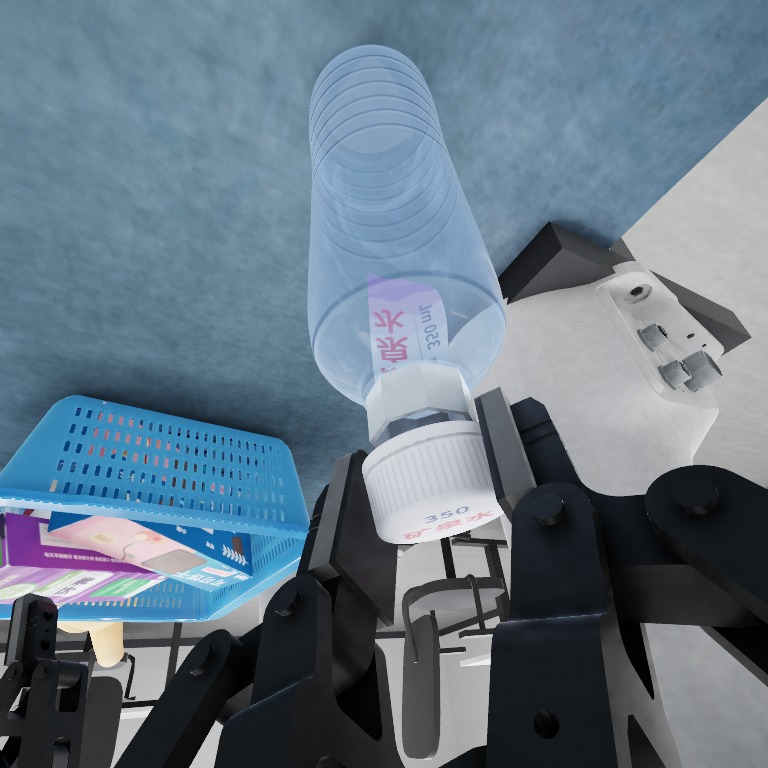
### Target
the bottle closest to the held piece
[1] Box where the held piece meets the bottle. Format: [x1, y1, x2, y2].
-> [340, 330, 560, 550]
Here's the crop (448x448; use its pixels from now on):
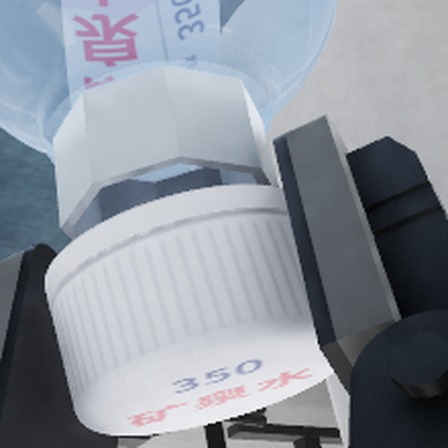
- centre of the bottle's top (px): (172, 217)
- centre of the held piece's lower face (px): (178, 252)
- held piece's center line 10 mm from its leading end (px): (202, 331)
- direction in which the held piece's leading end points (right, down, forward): [-0.23, -0.82, 0.52]
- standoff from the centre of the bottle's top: 4.9 mm
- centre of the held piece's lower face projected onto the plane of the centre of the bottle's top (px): (172, 217)
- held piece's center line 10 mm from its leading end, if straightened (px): (191, 330)
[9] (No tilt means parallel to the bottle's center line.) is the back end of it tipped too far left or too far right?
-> right
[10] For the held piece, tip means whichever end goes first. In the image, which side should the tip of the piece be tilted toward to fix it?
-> Right
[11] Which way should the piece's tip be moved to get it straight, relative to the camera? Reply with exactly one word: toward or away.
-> away
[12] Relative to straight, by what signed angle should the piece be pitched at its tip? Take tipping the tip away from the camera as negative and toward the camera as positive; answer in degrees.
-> -5°
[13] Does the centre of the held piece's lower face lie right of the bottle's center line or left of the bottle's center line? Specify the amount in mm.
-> 0.0 mm
